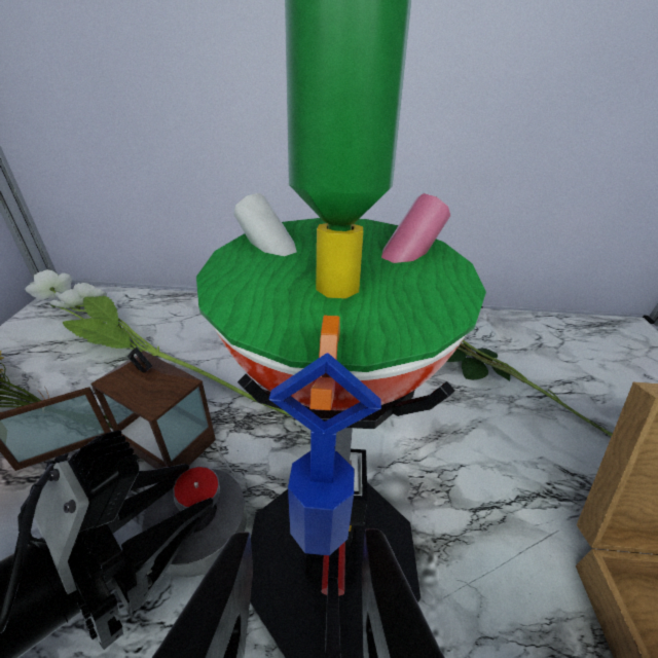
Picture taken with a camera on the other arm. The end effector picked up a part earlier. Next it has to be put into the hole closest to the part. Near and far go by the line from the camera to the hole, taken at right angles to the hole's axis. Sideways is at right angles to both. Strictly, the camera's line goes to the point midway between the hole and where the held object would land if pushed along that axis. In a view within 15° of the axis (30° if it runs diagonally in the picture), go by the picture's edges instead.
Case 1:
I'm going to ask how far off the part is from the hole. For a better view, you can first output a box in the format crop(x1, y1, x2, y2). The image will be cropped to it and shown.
crop(140, 450, 250, 560)
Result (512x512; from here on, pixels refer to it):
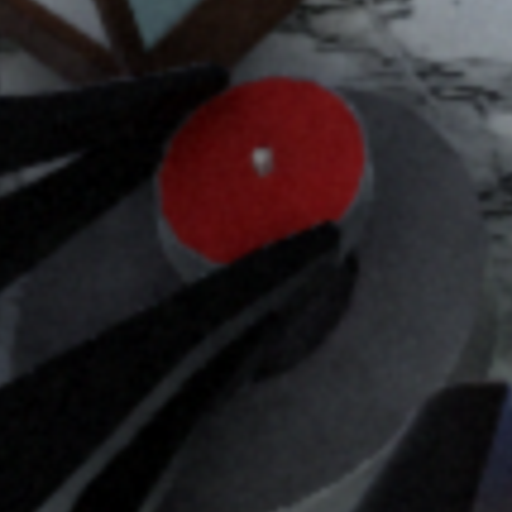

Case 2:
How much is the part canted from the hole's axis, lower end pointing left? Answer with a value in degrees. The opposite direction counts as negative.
4

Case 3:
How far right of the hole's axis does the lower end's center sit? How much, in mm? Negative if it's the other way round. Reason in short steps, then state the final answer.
Lower end at (268, 203), hole at (255, 284)
Gap along the axis ≈ 22.0 mm
Pushed straight in, it lands at (287, 263)
Its miss has a component of 37.0 px right
Scale that way ≈ 5.63 px/mm
Offset = 37.0 / 5.63 = 6.6 mm
=> 6.6

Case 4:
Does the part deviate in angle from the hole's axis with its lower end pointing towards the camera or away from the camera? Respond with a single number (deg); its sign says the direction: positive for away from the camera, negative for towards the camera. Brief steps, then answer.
Lower end at (268, 203)
20 mm back along its center line: (261, 151)
If it were straight, that would be at (249, 144)
The difference has a component of 10.9 px towards the camera
At about 4.54 px/mm, that's 10.9 / 4.54 = 2.4 mm
Its rear end leans asin(2.4 / 20) = 7° that way, so its lower end points away from the camera
=> 7
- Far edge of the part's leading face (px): (240, 117)
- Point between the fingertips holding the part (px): (275, 163)
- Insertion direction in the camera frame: [-0.03, 0.81, 0.59]
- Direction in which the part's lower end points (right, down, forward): [-0.16, 0.76, 0.63]
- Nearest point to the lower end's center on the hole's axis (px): (235, 224)
